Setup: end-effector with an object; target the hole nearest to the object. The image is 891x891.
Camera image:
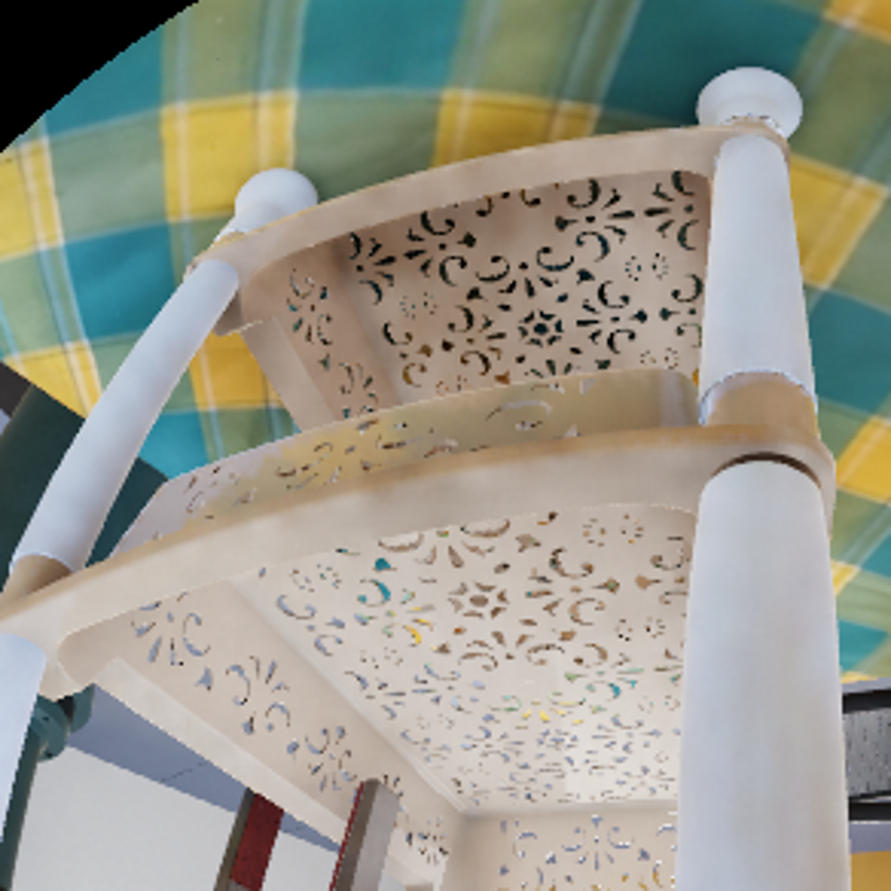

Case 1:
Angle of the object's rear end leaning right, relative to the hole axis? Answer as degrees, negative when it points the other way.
-0.4
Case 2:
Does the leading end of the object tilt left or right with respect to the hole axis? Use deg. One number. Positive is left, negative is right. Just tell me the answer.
-0.4
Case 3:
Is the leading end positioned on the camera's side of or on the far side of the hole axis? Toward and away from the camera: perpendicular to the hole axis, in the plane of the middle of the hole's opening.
camera's side
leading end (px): (761, 501)
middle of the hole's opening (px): (763, 492)
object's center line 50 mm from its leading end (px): (762, 879)
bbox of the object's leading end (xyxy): [700, 459, 821, 539]
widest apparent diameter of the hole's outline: 116 px
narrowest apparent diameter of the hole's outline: 76 px
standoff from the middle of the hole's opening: 10.2 mm
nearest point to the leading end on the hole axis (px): (764, 544)
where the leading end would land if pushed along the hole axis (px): (760, 449)
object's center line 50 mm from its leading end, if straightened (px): (766, 880)
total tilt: 0.8 degrees
